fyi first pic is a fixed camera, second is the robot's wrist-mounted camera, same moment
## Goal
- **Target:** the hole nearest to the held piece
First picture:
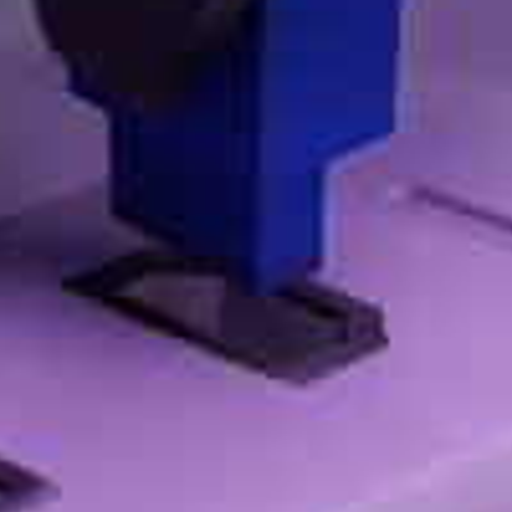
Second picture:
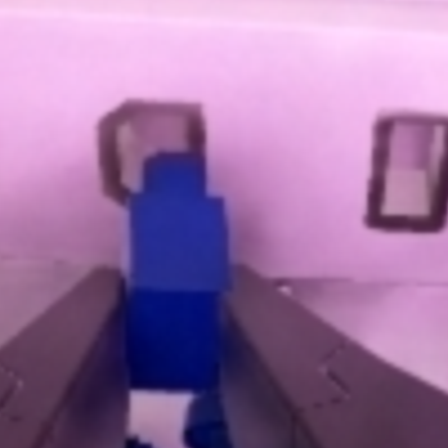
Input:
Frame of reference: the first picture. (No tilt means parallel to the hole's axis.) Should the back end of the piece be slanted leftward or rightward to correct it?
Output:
It should be slanted rightward.
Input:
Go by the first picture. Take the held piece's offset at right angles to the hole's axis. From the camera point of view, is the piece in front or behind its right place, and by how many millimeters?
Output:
In front, 2.4 mm
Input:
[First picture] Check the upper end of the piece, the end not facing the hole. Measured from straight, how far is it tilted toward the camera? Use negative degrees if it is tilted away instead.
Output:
7°
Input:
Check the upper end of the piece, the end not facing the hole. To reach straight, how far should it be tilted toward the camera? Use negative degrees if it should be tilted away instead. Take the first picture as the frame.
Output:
-7°
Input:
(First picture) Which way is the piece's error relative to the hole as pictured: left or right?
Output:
Left
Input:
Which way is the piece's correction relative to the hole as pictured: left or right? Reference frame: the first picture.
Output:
Right
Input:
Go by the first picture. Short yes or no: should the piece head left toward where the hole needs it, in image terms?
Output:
No
